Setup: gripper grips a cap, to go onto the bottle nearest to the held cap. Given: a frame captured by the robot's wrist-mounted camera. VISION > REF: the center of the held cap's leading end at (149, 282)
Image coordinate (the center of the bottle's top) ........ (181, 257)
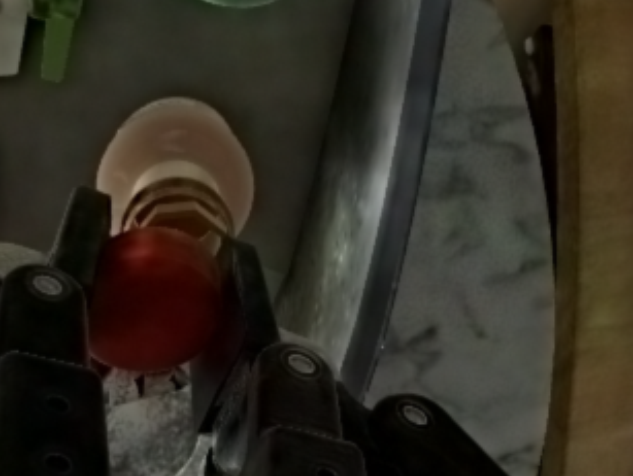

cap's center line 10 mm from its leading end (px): (151, 311)

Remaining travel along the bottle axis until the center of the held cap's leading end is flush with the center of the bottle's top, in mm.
Hard to tell from nearly end-on: probably 14 to 32 mm. A side view would settle it.
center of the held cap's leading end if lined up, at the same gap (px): (182, 279)
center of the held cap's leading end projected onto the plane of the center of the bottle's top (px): (151, 260)
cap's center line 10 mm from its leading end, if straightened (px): (148, 298)

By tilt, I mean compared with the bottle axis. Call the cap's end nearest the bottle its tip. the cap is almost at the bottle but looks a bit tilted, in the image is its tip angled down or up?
its tip is angled up.

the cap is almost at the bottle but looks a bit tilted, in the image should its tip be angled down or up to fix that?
its tip should be angled down.

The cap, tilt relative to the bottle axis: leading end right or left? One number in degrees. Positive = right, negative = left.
-3

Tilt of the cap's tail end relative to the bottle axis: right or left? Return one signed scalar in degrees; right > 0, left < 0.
+3

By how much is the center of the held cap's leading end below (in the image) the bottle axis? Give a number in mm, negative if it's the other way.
+0.6

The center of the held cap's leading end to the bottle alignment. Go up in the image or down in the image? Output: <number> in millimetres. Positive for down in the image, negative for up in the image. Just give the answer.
-0.6
